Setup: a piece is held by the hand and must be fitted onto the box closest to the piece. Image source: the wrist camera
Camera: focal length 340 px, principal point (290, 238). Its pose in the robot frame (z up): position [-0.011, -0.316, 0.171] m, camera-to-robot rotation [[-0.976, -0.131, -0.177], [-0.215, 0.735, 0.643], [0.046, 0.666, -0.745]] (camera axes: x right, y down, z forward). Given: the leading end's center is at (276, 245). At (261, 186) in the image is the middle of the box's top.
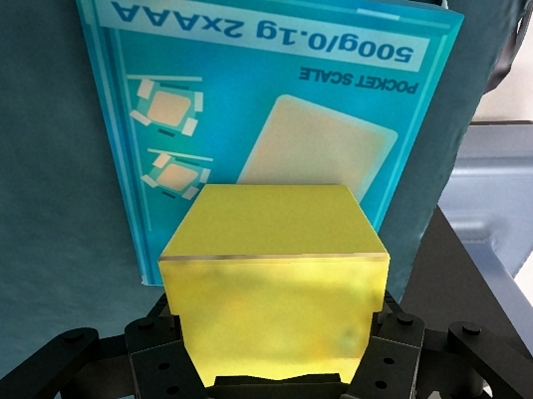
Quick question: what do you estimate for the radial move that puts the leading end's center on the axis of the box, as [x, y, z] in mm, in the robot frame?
[13.1, -28.6, 0.0]

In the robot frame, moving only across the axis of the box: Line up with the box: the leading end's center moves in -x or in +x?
+x

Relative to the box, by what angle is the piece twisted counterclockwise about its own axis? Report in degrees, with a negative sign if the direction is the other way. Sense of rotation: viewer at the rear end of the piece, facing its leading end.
6

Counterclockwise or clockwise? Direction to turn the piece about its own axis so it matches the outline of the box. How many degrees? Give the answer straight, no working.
Clockwise, 6°

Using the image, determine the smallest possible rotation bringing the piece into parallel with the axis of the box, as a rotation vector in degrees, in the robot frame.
[-14, -3, 0]

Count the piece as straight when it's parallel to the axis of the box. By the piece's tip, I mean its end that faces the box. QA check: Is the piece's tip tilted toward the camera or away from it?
The tip is tilted 15° away from the camera.

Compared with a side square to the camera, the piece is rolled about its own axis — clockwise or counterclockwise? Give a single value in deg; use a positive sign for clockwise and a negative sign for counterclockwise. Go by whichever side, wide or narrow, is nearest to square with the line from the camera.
0

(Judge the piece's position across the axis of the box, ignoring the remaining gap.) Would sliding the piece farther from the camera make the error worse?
Yes
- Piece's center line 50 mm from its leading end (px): (277, 303)
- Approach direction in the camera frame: [-0.05, -0.67, 0.74]
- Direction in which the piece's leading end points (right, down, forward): [-0.04, -0.46, 0.89]
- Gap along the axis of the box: 10.7 mm
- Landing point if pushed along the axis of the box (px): (276, 232)
